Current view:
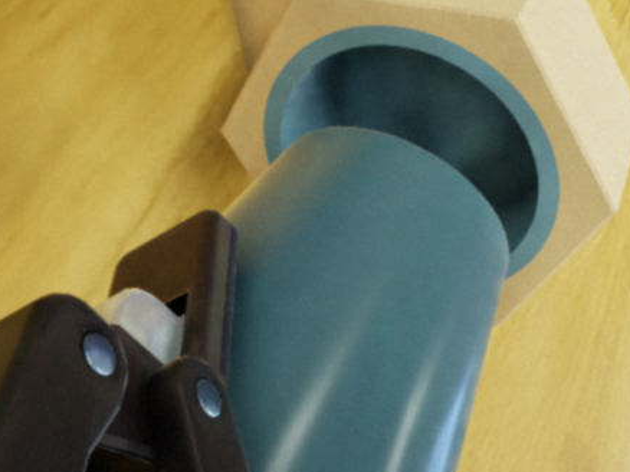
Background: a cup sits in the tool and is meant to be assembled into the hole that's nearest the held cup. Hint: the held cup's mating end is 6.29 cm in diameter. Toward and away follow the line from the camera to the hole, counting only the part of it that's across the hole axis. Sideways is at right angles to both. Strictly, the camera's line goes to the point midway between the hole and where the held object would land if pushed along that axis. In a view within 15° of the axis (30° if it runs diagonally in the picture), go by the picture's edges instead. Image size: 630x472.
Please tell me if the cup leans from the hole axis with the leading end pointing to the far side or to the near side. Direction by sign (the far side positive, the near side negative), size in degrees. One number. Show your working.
If it were straight, the cup would be seen about 42° from end-on
It's seen about 57° from end-on
Its tail end leans 57 - 42 = 15° to the far side, so its leading end points to the near side
So: -15
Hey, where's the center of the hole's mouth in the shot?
(403, 169)
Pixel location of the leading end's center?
(394, 213)
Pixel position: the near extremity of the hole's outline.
(465, 70)
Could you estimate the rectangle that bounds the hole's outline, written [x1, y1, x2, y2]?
[281, 45, 538, 278]
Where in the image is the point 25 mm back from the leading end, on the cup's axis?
(343, 303)
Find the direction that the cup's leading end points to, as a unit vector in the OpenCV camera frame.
[0.41, -0.67, 0.62]
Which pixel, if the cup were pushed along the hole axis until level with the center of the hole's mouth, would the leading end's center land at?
(416, 177)
